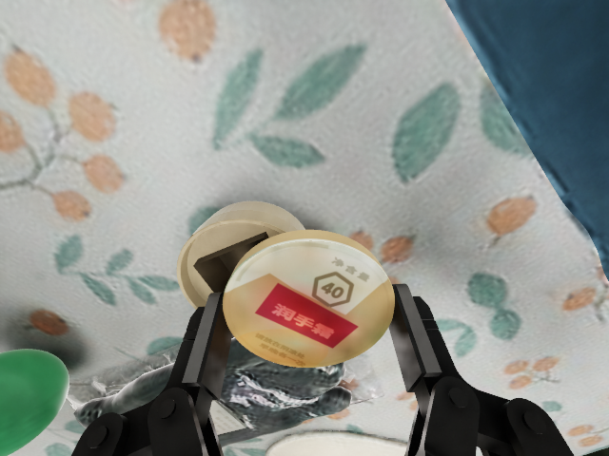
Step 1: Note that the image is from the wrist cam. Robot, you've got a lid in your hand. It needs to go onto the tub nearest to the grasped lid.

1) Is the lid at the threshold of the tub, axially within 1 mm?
No

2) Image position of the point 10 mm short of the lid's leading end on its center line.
(308, 314)

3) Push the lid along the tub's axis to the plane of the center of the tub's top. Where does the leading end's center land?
(308, 288)

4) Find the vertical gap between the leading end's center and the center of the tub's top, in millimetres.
7 mm

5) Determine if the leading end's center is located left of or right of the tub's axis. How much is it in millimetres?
Right, 30 mm

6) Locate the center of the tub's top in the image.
(247, 282)

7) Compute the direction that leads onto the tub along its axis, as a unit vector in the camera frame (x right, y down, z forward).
[-0.01, -0.45, 0.90]

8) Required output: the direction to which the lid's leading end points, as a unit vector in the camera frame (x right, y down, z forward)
[0.00, -0.46, 0.89]

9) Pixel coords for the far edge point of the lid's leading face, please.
(297, 349)

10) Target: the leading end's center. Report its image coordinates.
(308, 298)
